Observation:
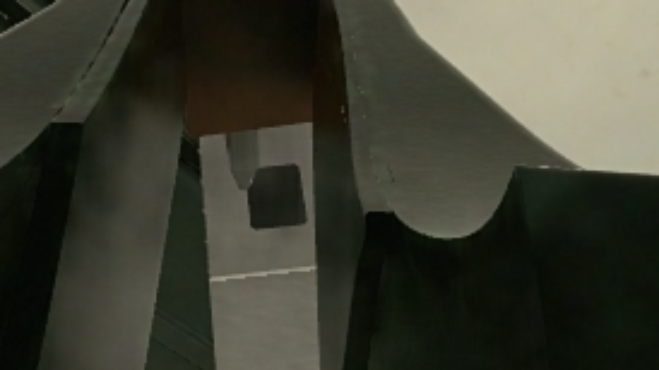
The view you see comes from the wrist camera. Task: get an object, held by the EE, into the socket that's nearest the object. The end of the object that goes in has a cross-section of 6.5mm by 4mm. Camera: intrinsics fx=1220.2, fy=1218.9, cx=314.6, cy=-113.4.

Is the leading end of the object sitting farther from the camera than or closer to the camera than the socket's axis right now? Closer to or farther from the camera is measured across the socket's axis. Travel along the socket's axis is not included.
closer

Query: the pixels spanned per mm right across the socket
6.5

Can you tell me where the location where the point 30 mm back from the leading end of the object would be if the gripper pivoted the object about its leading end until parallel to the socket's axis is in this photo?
[236, 43]

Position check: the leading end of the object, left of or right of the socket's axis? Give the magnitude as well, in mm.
left, 4.9 mm

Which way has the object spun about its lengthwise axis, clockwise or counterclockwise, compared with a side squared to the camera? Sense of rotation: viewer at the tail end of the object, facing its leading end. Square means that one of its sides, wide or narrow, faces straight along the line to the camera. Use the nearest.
counterclockwise

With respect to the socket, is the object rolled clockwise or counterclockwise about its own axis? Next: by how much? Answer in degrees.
counterclockwise, 3°

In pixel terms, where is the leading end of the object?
[242, 180]

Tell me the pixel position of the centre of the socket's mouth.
[275, 196]

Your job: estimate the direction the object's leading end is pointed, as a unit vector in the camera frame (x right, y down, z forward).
[-0.03, 0.75, 0.66]

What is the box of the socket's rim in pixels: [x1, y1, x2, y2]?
[244, 163, 308, 230]

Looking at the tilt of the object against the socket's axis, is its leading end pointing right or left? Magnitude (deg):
left, 1°

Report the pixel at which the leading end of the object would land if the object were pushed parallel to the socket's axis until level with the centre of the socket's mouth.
[243, 225]
